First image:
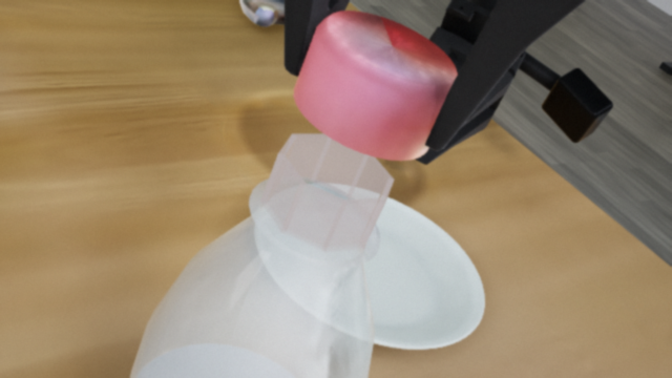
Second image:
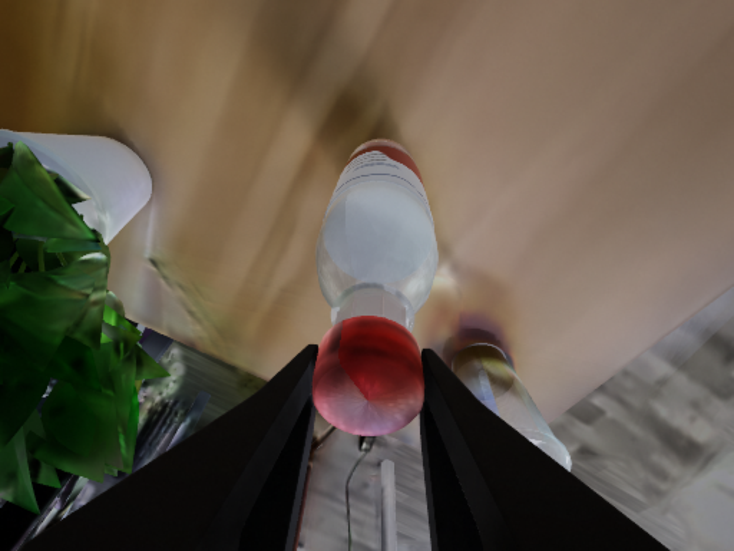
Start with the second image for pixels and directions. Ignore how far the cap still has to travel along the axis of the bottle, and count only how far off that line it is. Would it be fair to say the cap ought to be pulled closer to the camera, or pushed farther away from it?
pushed
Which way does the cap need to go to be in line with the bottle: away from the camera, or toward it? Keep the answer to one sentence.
It needs to go away from the camera.
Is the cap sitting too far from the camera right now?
No
